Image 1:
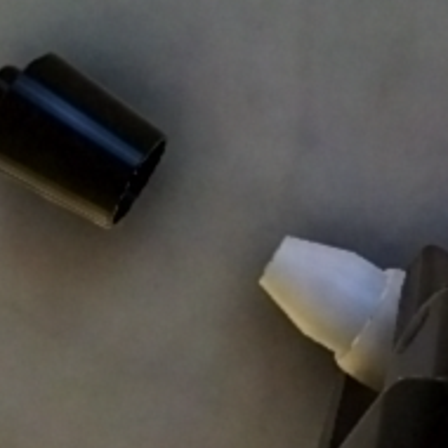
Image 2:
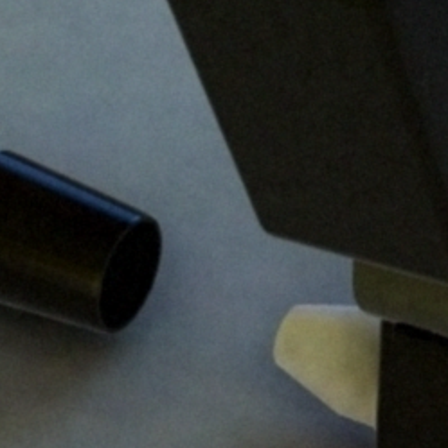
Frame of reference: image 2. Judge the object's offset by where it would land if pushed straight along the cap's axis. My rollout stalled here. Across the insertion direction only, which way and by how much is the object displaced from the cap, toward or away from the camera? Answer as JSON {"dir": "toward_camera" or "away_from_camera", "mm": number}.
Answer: {"dir": "away_from_camera", "mm": 1}
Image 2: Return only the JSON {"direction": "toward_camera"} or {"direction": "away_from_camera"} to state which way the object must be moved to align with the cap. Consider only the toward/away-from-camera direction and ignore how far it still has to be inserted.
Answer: {"direction": "toward_camera"}
